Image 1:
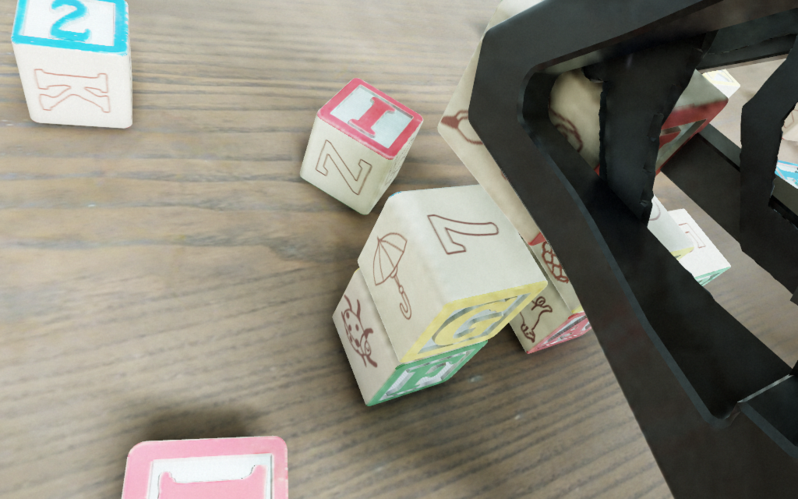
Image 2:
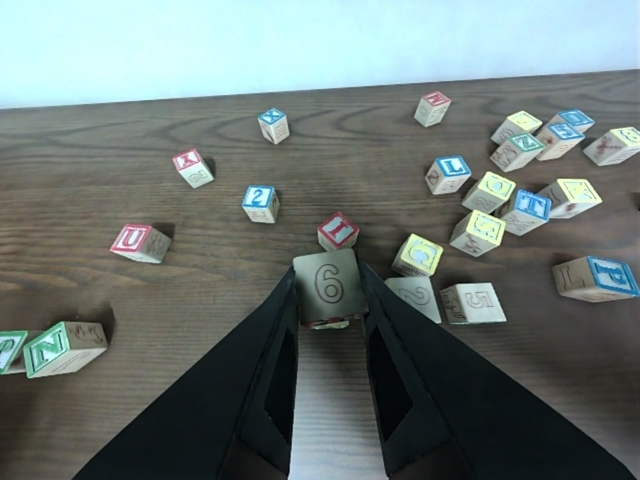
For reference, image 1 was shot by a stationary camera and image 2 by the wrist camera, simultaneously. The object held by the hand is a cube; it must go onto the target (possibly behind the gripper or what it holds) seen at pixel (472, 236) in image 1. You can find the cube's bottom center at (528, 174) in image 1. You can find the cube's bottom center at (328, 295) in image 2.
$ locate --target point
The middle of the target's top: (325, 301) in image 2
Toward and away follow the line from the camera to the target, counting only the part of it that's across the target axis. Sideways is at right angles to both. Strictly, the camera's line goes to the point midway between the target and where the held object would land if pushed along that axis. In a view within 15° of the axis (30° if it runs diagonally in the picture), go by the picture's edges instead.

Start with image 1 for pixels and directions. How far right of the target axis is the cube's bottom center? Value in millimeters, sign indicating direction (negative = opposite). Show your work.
Bottom at (528, 174), target at (472, 236)
Gap along the axis ≈ 21.1 mm
Pushed straight on, it lands at (480, 236)
Its miss has a component of 6.6 px right
Scale that way ≈ 4.36 px/mm
Offset = 6.6 / 4.36 = 1.5 mm
So: +1.5
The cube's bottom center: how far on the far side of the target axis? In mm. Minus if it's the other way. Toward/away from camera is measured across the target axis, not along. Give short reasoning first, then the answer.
Bottom at (528, 174), target at (472, 236)
Gap along the axis ≈ 21.1 mm
Pushed straight on, it lands at (480, 236)
Its miss has a component of 5.0 px away from the camera
Scale that way ≈ 2.95 px/mm
Offset = 5.0 / 2.95 = 1.7 mm
So: +1.7
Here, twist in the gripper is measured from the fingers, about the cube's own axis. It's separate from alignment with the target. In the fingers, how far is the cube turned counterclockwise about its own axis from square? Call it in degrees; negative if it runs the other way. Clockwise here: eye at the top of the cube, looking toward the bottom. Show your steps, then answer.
Across its bottom, its midline runs from (485, 124) to (575, 230)
Square in the fingers, that would run from (491, 123) to (569, 232)
So it's rolled about 8° counterclockwise
So: +8
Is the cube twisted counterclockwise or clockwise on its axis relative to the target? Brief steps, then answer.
Across its bottom, its midline runs from (485, 124) to (575, 230)
Matched to the target, that would run from (493, 123) to (567, 232)
So it's rolled about 9° counterclockwise
So: Counterclockwise
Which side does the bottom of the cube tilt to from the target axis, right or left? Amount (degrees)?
Right, 1°
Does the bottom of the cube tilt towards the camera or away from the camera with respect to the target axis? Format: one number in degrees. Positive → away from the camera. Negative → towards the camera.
-1
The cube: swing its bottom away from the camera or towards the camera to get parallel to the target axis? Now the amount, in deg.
Away, 1°
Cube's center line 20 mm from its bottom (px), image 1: (587, 94)
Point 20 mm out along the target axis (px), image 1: (516, 177)
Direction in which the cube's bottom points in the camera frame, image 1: [-0.33, 0.59, 0.74]
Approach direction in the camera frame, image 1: [-0.34, 0.57, 0.75]
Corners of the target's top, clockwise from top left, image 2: (304, 279), (345, 278), (348, 325), (303, 325)
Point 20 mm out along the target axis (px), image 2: (324, 295)
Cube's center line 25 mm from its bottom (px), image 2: (328, 285)
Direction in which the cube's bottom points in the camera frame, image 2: [0.04, 0.46, 0.89]
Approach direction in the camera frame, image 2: [0.04, 0.44, 0.90]
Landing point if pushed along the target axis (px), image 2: (328, 301)
